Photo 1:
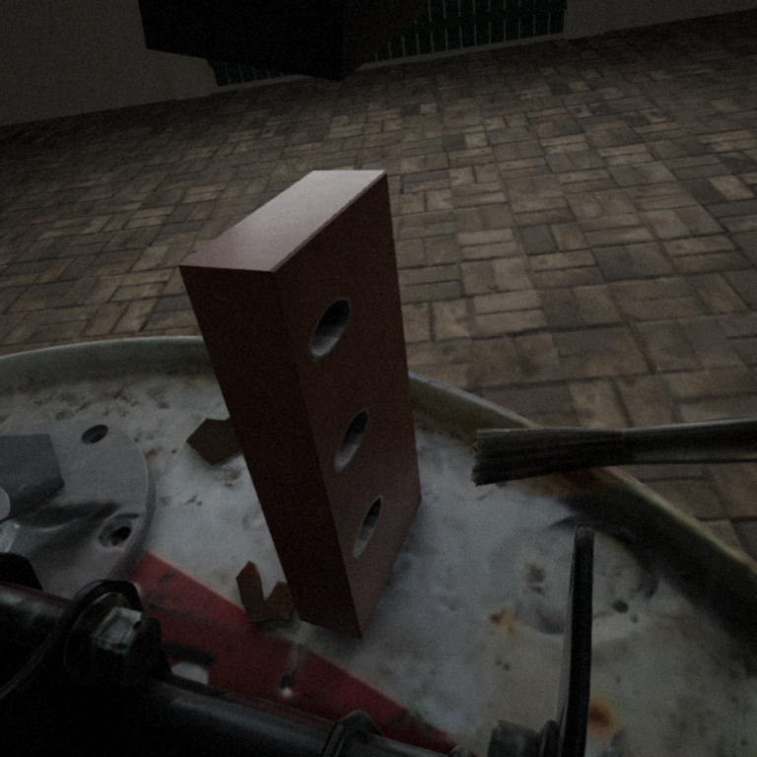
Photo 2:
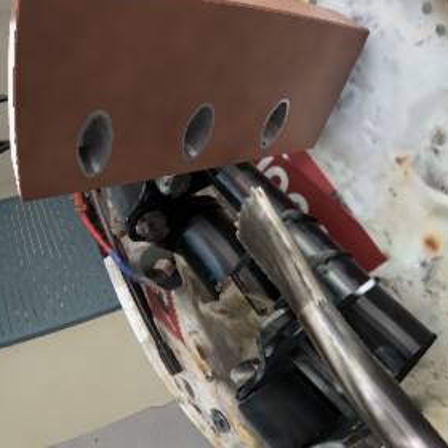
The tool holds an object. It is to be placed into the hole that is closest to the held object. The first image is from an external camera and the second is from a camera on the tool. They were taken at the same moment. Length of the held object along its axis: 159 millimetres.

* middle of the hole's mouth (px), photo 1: (352, 438)
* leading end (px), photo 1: (472, 456)
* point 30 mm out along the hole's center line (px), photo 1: (473, 460)
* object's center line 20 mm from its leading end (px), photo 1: (567, 452)
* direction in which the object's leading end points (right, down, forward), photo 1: [-0.90, 0.10, 0.42]
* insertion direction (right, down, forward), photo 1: [-0.92, -0.13, 0.36]
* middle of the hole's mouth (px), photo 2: (197, 133)
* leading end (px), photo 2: (247, 210)
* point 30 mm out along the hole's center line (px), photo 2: (257, 203)
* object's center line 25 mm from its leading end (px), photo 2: (298, 289)
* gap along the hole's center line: 30.2 mm
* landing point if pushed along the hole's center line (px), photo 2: (188, 138)
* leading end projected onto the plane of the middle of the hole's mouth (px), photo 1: (348, 434)

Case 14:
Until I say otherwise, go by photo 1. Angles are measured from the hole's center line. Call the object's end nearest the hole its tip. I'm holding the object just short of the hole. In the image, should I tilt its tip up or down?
Up

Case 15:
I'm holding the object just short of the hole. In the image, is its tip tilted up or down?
Down

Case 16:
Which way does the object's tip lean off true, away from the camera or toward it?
Away

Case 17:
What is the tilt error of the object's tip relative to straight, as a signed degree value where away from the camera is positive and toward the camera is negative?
+5°

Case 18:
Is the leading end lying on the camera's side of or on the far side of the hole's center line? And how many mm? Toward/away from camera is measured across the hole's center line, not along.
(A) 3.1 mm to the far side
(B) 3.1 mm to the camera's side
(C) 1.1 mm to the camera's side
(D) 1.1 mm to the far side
B

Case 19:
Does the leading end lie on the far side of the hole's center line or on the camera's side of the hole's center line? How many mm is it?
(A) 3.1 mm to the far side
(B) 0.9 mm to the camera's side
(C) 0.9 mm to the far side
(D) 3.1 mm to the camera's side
D
